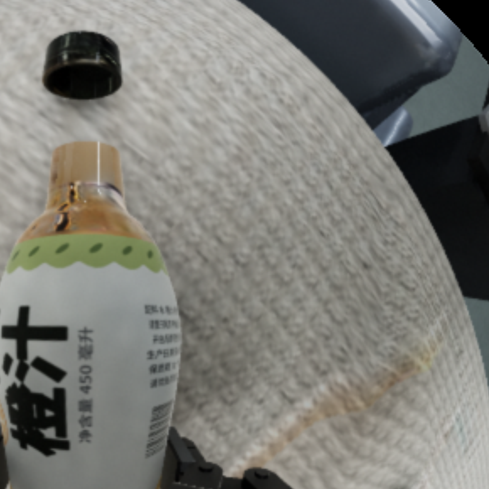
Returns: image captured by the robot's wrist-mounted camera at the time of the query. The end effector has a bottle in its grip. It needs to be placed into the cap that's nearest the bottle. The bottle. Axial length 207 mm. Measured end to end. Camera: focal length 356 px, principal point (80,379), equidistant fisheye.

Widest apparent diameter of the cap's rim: 72 px
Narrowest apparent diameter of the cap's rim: 34 px
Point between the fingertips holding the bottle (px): (84,446)

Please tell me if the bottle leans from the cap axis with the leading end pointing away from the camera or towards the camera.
Away

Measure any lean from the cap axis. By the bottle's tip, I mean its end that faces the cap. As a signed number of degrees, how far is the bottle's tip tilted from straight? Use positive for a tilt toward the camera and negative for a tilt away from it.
-4°
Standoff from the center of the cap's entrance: 33.5 mm
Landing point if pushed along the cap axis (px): (86,85)
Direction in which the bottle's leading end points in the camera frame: [0.00, -0.98, -0.19]
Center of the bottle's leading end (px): (85,155)

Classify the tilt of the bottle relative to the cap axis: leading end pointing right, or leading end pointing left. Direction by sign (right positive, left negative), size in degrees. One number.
-1
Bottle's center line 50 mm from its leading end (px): (86,280)
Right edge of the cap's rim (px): (118,84)
